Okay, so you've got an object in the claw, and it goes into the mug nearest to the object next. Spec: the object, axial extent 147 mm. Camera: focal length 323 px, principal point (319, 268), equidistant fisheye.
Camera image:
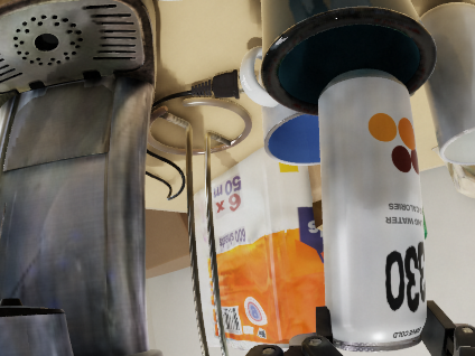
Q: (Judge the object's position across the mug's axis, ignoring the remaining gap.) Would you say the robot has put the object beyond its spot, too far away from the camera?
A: Yes
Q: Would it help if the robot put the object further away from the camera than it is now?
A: No
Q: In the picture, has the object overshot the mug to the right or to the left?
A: It has overshot to the right.
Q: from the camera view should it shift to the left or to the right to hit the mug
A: to the left
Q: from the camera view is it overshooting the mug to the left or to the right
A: to the right
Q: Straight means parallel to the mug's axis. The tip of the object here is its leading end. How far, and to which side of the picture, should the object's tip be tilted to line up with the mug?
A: 4.9° to the left
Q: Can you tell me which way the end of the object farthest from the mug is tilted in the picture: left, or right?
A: Left
